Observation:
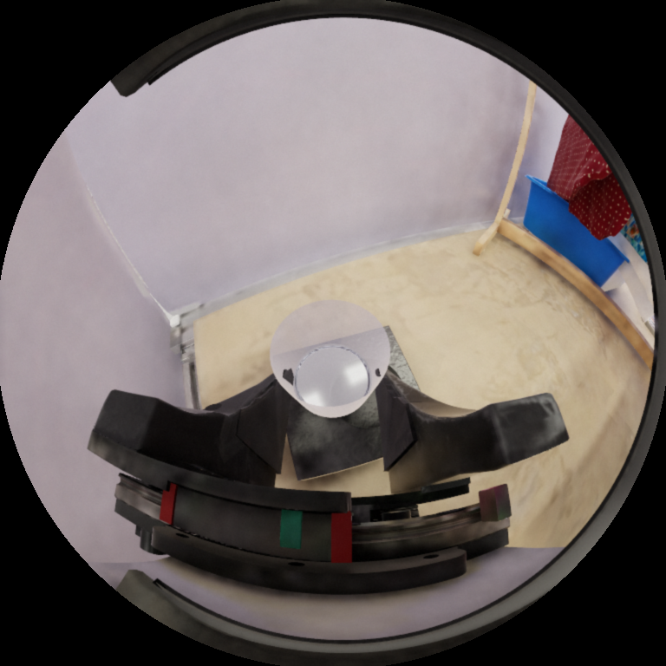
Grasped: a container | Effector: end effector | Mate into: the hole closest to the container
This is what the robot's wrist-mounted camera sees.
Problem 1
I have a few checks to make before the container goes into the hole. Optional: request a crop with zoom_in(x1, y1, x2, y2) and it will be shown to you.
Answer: zoom_in(200, 260, 460, 520)
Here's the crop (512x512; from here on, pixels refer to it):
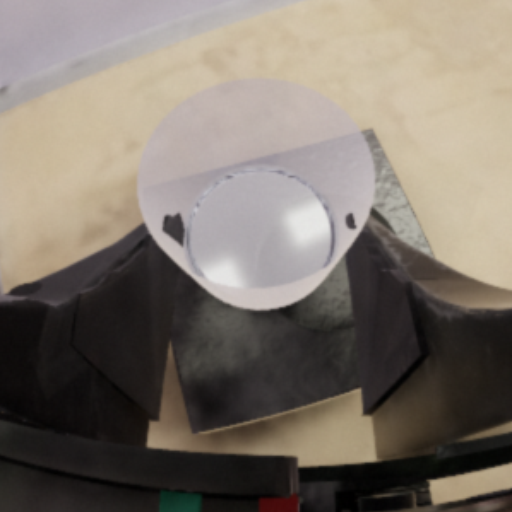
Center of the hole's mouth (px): (329, 258)
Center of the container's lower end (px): (260, 234)
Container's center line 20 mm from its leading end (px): (258, 210)
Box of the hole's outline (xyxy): [255, 193, 402, 330]
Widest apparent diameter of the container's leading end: 155 px
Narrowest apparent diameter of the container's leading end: 143 px
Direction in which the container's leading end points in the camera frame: [0.03, 0.53, 0.85]
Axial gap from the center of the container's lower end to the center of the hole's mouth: 18.8 mm
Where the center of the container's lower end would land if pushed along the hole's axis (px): (263, 254)
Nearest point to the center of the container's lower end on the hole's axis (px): (334, 238)
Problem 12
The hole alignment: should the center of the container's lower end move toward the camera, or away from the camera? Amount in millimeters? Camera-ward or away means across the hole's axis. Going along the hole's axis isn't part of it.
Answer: 0.4 mm toward
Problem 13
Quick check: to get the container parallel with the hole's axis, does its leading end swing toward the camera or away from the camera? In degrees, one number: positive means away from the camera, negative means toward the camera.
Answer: -3
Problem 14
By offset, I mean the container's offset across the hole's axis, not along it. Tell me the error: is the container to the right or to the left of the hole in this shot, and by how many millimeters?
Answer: To the left, 25.1 millimeters
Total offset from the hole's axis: 25.1 mm
